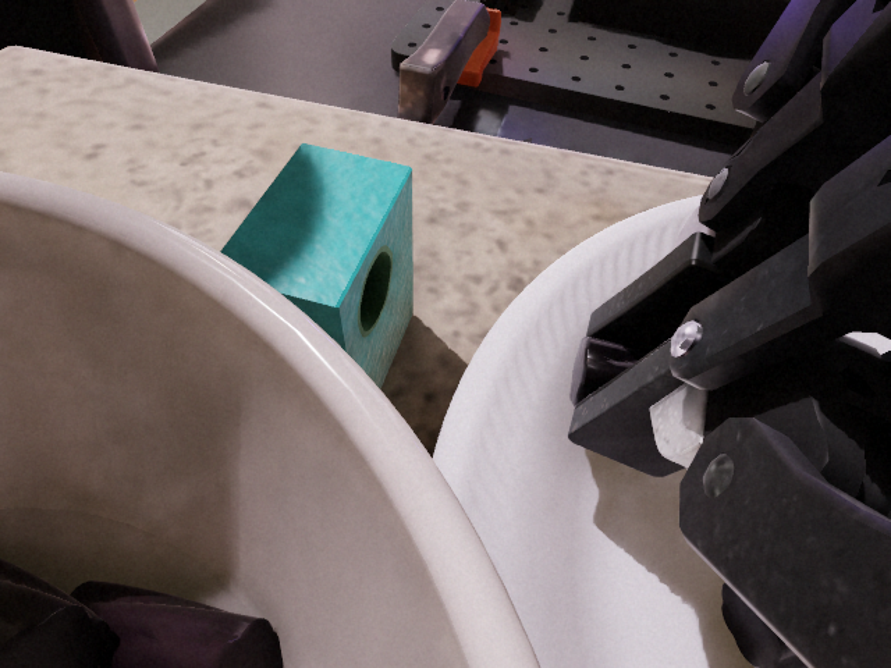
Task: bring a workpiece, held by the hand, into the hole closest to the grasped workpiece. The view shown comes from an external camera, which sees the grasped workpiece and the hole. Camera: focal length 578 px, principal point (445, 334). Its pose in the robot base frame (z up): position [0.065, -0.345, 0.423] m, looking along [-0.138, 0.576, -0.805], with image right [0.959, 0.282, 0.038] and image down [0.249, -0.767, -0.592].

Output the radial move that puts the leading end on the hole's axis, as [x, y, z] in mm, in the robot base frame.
[0.0, -0.7, 9.7]
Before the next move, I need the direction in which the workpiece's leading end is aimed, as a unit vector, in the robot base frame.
[-1.00, 0.01, 0.03]
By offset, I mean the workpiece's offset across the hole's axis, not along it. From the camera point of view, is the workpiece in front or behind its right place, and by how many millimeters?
Behind, 8.2 mm
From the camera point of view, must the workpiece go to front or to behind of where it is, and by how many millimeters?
To front, 8.2 mm
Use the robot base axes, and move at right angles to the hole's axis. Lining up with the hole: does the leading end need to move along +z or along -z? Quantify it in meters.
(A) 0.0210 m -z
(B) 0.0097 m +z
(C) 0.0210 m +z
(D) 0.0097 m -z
B
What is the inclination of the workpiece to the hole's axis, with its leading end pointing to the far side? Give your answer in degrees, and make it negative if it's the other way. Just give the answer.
-1
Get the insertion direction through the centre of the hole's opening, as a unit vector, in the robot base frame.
[-1.00, 0.00, 0.00]
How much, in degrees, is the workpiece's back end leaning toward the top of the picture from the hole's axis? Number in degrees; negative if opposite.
-1
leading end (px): (574, 369)
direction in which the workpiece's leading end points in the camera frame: [-0.96, -0.27, 0.12]
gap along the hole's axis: 0.0426 m
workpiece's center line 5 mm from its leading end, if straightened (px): (598, 375)
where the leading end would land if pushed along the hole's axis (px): (379, 318)
